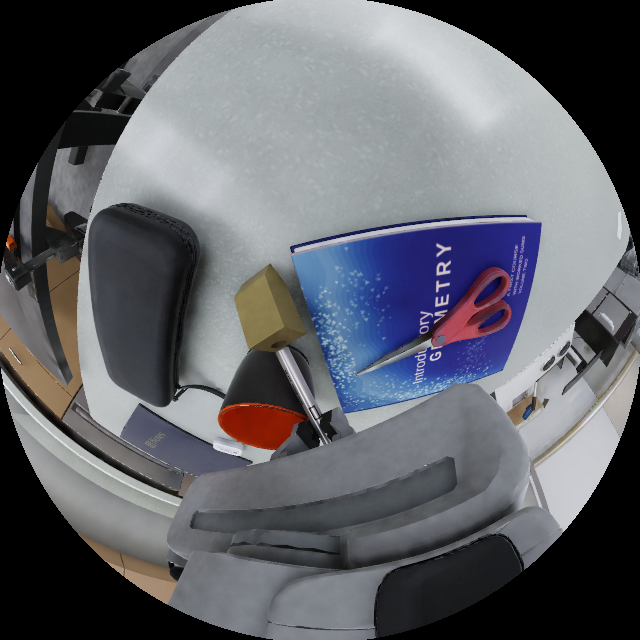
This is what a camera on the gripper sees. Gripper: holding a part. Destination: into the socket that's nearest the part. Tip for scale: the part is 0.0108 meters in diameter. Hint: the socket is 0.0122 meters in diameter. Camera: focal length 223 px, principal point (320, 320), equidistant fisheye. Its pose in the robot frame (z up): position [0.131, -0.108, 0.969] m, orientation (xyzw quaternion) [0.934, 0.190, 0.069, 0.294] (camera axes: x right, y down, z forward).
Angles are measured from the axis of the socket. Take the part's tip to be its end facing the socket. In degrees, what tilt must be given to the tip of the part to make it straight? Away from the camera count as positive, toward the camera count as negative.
+10°
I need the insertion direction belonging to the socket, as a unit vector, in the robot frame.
[-0.55, 0.30, -0.78]
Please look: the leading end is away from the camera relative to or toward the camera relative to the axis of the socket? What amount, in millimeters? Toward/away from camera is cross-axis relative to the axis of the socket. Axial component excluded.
Can't tell exactly from this view: somewhere between 2 mm toward and 8 mm away. I'd look again from closer, or from another side.
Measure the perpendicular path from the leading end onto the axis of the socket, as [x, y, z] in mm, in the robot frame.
[-2.0, 3.4, 2.7]
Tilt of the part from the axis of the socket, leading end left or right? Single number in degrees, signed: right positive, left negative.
-5
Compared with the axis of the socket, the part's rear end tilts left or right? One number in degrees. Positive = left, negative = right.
-5
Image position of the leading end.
(281, 349)
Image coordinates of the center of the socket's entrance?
(278, 344)
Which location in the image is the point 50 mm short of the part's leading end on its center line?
(311, 407)
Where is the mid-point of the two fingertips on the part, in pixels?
(321, 420)
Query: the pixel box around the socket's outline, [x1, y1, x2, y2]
[270, 340, 286, 348]
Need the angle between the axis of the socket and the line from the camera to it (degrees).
71 degrees
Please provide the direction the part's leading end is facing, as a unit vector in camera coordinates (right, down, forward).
[-0.45, -0.87, 0.18]
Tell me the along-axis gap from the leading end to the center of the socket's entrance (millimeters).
3 mm
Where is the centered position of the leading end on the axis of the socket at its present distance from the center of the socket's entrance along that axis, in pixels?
(279, 347)
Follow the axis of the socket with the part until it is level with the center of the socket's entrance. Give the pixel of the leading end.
(280, 345)
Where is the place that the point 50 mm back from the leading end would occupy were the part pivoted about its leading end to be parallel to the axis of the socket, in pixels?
(306, 410)
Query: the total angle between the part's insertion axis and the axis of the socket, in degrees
11 degrees
